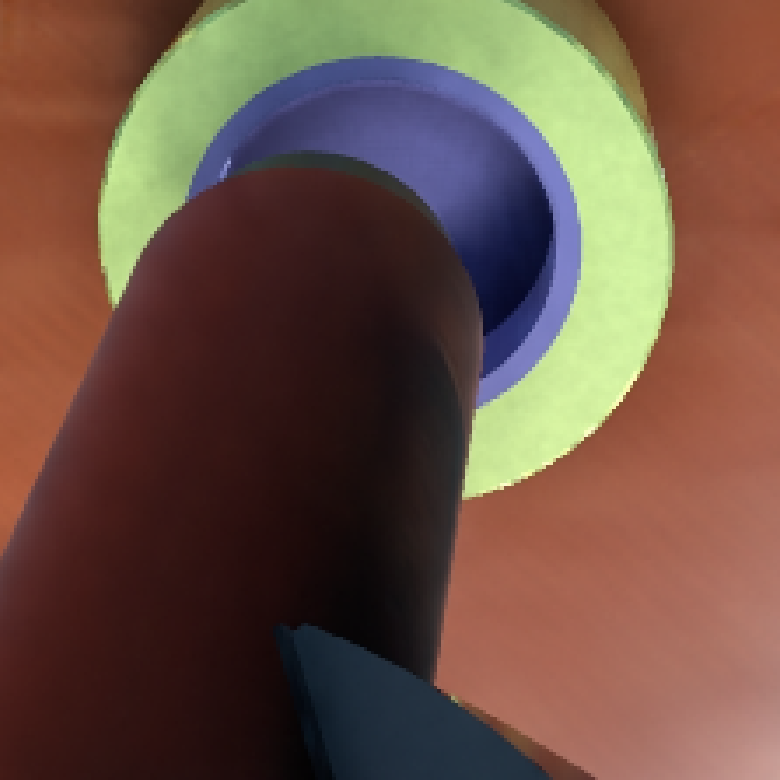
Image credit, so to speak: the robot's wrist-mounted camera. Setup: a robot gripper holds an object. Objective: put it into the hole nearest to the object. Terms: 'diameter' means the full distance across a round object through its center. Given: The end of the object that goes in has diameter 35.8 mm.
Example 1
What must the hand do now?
Move the object 0.005 m to the right and 0.002 m toward the viewer. Then push it straight in.

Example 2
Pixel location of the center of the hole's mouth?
(377, 247)

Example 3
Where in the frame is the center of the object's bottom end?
(314, 293)

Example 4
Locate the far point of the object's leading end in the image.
(281, 424)

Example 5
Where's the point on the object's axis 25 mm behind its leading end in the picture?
(283, 390)

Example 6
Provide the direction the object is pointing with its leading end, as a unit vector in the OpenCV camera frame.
[0.17, -0.21, 0.96]

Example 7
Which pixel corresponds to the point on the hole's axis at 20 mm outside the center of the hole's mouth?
(362, 318)

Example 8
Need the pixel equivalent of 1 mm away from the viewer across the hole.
8.3

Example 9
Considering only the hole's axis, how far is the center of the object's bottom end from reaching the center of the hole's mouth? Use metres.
0.012 m

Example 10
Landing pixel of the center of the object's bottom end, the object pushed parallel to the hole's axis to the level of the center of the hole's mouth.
(326, 253)

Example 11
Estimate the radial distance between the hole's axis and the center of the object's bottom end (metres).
0.006
